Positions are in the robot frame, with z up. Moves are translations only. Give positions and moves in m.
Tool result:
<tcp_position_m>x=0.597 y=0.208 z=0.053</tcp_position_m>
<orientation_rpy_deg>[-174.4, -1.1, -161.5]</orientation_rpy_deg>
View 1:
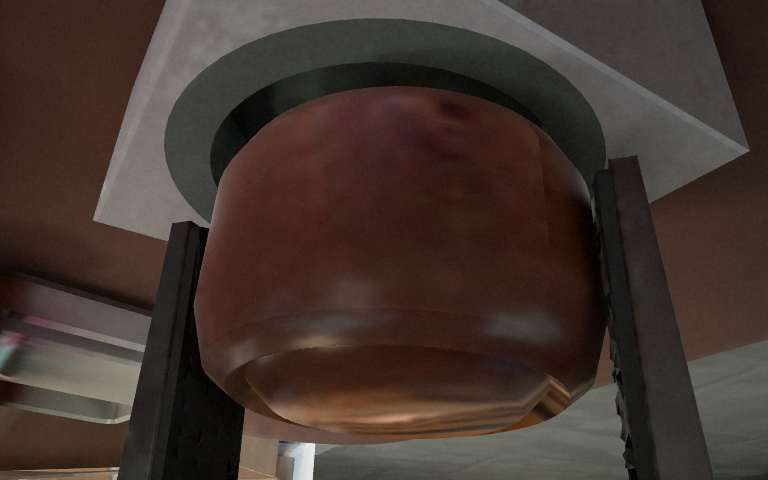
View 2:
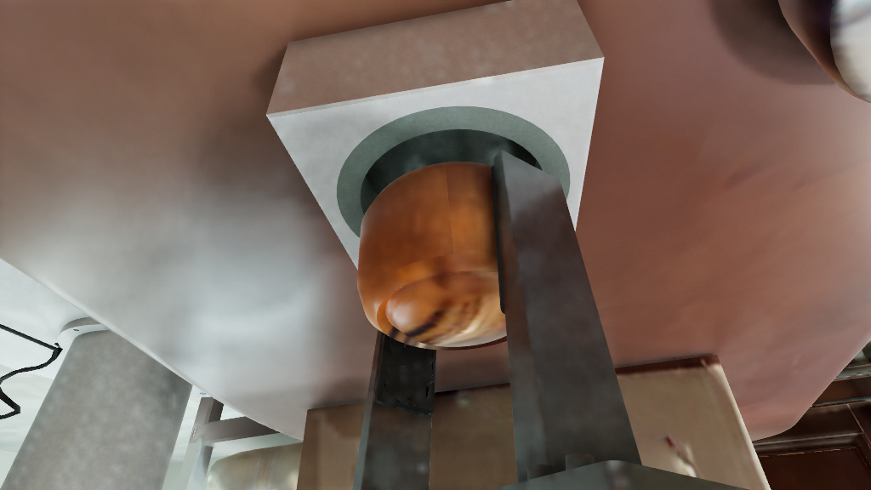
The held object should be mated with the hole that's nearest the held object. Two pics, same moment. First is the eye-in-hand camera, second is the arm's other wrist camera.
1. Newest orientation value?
[-174.4, -1.1, -161.5]
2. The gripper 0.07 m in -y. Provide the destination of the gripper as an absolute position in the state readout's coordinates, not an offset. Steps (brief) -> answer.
Now at x=0.597 y=0.208 z=0.053
Move by x=0.000 y=-0.070 z=0.000
x: 0.597 + 0.000 = 0.597
y: 0.208 - 0.070 = 0.138
z: 0.053 + 0.000 = 0.053
So: x=0.597 y=0.138 z=0.053
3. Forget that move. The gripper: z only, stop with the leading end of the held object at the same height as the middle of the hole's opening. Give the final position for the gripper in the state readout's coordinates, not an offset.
x=0.597 y=0.208 z=0.047
